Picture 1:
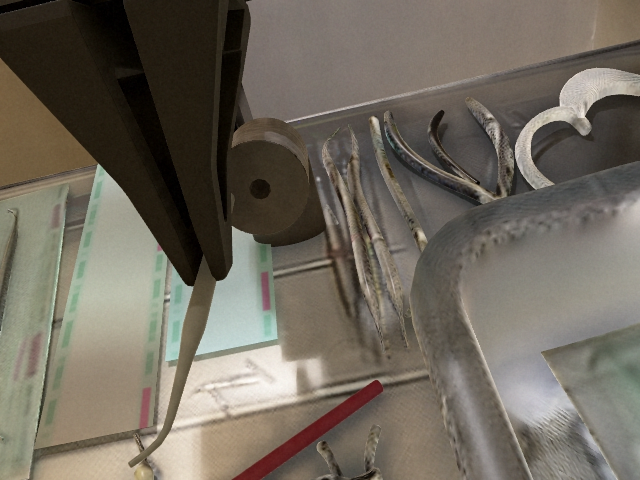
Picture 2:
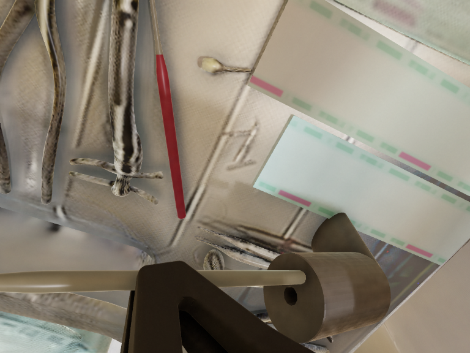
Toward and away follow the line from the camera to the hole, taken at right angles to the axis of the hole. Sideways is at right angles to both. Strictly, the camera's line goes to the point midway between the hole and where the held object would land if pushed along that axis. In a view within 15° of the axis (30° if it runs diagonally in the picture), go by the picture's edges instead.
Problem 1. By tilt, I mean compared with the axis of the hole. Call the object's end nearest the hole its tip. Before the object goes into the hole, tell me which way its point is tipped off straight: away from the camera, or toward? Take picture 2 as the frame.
Toward
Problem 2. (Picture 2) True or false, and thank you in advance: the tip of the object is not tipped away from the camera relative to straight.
True
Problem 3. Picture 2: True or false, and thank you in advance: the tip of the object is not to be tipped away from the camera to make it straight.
False
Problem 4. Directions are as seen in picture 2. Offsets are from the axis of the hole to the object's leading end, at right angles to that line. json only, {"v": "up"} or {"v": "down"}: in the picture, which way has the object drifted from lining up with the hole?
{"v": "up"}
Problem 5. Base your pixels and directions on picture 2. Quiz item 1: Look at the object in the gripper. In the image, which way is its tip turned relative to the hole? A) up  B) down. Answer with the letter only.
B
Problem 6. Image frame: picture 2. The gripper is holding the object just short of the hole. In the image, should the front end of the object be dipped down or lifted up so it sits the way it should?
up
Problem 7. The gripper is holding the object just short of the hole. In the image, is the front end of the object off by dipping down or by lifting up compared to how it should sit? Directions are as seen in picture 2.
down
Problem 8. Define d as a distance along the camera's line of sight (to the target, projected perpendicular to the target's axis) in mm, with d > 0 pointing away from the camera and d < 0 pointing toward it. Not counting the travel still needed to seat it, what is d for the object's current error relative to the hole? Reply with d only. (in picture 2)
-10.1
